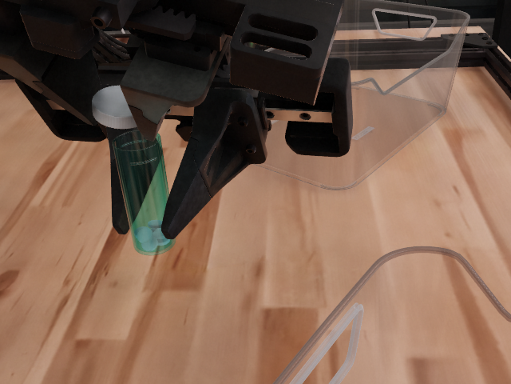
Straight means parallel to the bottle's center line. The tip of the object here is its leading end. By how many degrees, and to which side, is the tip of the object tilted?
7.4° to the left

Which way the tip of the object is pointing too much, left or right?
It points too much to the left.

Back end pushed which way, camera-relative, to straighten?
Away from the camera.

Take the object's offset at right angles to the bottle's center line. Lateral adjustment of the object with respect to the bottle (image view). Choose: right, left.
Right

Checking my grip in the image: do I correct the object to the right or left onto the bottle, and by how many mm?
Right, 4.4 mm
